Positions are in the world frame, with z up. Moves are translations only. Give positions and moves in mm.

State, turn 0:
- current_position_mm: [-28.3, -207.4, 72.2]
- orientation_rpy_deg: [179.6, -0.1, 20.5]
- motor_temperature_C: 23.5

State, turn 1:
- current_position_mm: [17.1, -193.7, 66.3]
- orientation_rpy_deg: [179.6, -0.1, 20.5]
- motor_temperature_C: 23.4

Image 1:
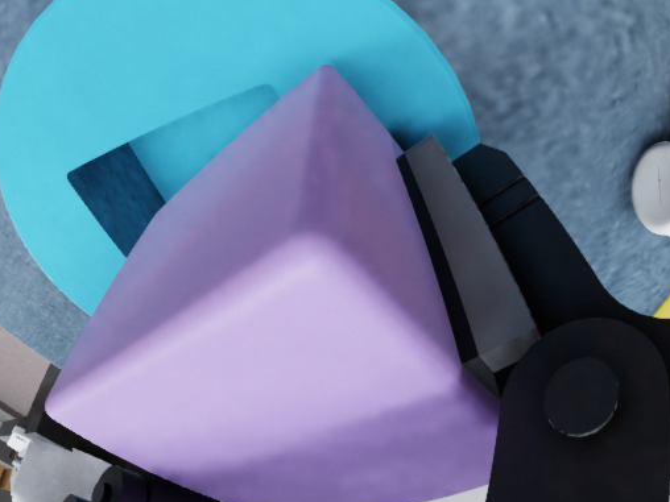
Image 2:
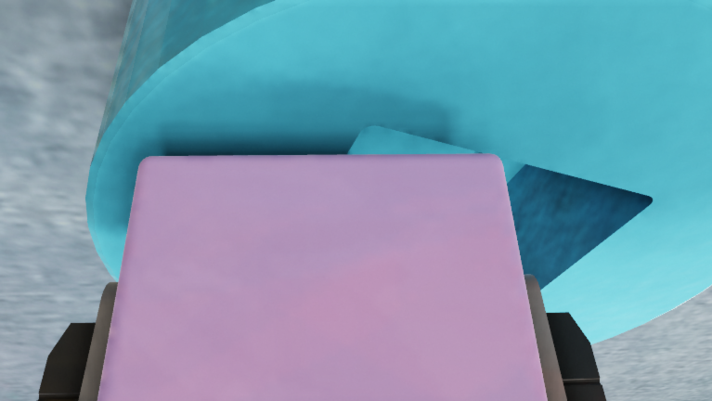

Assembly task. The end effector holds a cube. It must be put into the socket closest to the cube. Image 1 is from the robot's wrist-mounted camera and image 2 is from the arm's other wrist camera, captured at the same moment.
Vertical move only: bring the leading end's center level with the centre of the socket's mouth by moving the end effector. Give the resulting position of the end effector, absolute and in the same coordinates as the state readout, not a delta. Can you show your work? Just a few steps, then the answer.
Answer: Now at [17.1, -193.7, 66.3]
Move by [0.0, 0.0, -4.4]
x: 17.1 + 0.0 = 17.1
y: -193.7 + 0.0 = -193.7
z: 66.3 - 4.4 = 61.9
So: [17.1, -193.7, 61.9]
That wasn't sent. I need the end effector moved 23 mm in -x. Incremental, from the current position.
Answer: [-23.0, 0.0, 0.0]
